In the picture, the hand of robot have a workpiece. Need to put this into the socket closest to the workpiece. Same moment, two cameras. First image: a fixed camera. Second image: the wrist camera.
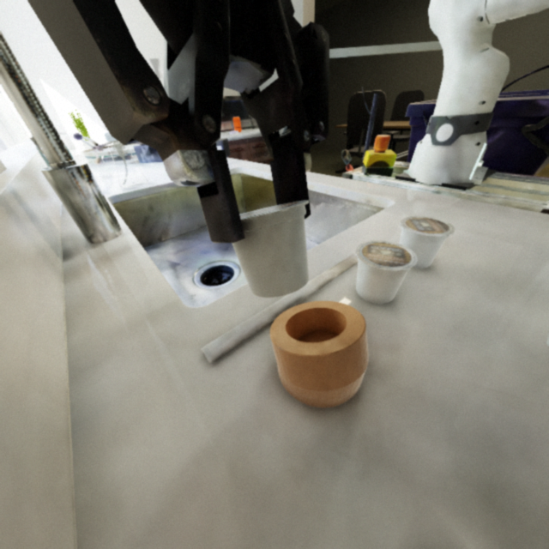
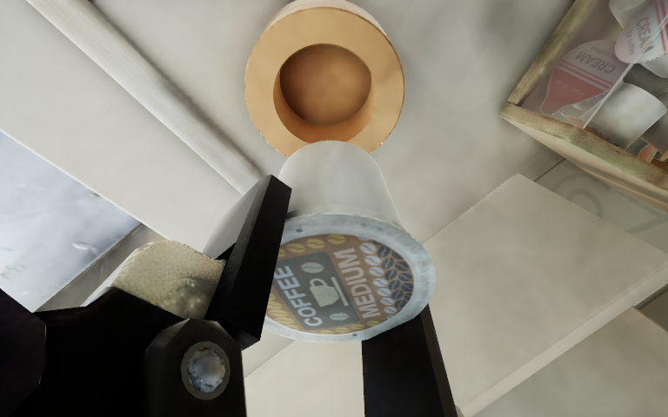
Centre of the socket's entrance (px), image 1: (315, 323)
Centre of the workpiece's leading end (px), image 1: (279, 284)
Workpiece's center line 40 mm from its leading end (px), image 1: (264, 219)
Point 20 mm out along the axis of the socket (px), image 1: (310, 296)
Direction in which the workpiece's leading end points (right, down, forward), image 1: [0.22, 0.92, 0.34]
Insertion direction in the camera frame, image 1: [0.21, 0.92, 0.32]
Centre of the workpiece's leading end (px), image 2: (330, 185)
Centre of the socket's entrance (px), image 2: (324, 99)
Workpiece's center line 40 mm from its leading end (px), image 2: (332, 276)
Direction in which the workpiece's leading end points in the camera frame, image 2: [-0.02, -0.64, 0.77]
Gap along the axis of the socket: 34.4 mm
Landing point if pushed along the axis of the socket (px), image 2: (331, 140)
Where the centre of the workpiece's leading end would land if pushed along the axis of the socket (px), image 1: (290, 330)
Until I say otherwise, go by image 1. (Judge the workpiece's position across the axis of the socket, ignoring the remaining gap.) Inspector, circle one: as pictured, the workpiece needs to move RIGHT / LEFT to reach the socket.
Right
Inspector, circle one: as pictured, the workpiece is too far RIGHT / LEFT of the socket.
Left
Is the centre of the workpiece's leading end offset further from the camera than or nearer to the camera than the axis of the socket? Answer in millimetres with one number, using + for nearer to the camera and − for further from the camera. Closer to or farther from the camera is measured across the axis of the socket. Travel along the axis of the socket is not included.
3.9
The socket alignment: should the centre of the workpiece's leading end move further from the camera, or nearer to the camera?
Further
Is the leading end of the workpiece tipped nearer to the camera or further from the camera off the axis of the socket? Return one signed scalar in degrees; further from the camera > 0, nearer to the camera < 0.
1
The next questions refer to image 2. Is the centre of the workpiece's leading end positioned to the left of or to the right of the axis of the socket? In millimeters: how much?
Right, 3.0 mm
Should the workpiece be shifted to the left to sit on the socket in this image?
Yes
